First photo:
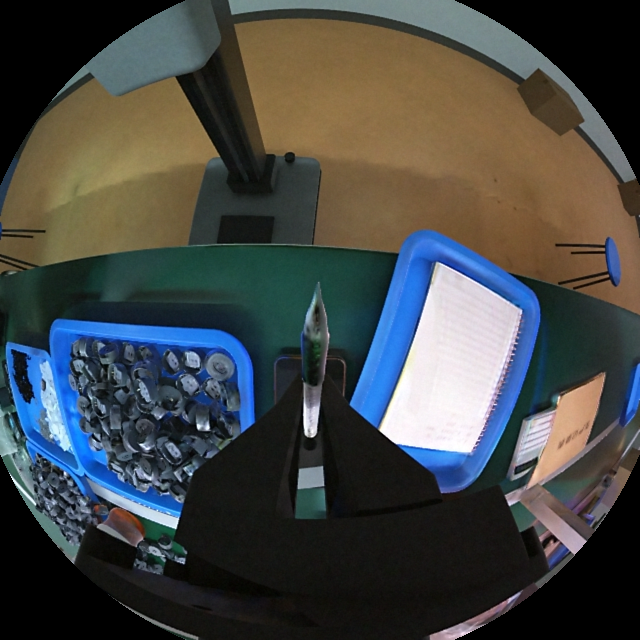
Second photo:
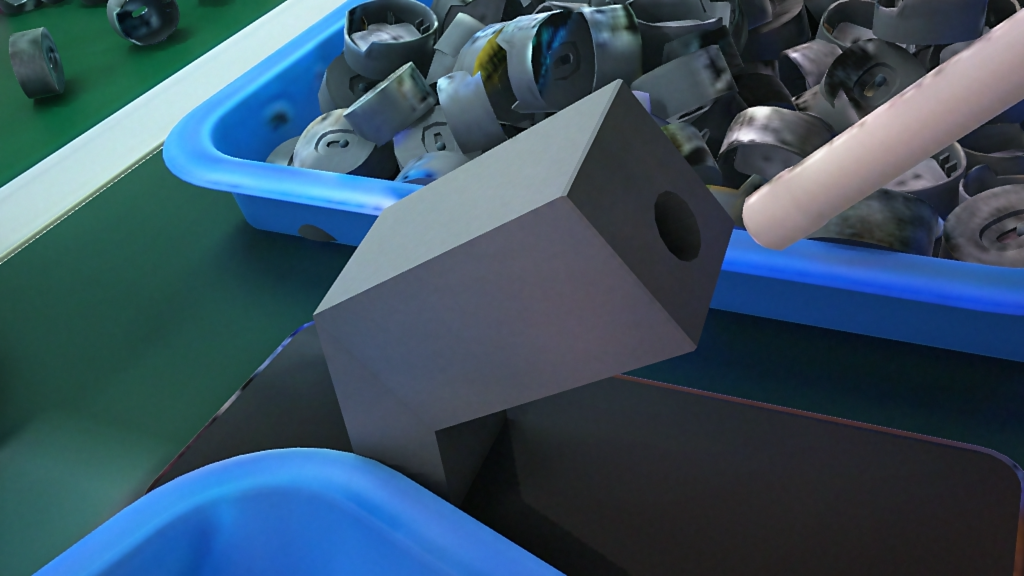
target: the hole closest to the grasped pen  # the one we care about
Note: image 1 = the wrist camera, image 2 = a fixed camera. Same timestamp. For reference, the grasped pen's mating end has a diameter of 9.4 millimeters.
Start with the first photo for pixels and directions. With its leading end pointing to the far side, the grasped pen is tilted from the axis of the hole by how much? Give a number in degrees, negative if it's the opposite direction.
+11.5
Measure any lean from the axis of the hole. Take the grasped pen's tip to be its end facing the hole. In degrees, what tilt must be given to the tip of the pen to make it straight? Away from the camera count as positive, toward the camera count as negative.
-11.5°
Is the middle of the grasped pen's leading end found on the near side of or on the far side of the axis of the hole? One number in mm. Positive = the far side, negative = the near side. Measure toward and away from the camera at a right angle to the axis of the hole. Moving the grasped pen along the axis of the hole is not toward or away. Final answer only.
+4.8
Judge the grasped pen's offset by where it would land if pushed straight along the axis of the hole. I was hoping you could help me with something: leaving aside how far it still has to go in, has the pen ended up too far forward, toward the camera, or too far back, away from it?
back
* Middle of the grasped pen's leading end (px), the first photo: [310, 432]
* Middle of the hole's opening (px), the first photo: [309, 444]
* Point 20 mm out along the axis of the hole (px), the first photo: [310, 432]
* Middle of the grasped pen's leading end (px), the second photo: [759, 226]
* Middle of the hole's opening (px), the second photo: [678, 226]
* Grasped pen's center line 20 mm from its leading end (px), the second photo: [875, 151]
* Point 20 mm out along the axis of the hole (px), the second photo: [797, 176]
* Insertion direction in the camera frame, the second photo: [-0.70, 0.29, 0.66]
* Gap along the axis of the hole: 11.2 mm
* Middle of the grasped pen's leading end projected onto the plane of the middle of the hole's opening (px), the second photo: [695, 251]
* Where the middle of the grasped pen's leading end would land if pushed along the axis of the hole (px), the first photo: [309, 438]
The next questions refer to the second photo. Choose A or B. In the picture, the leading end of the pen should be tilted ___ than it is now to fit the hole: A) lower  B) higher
B
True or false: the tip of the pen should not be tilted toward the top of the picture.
False
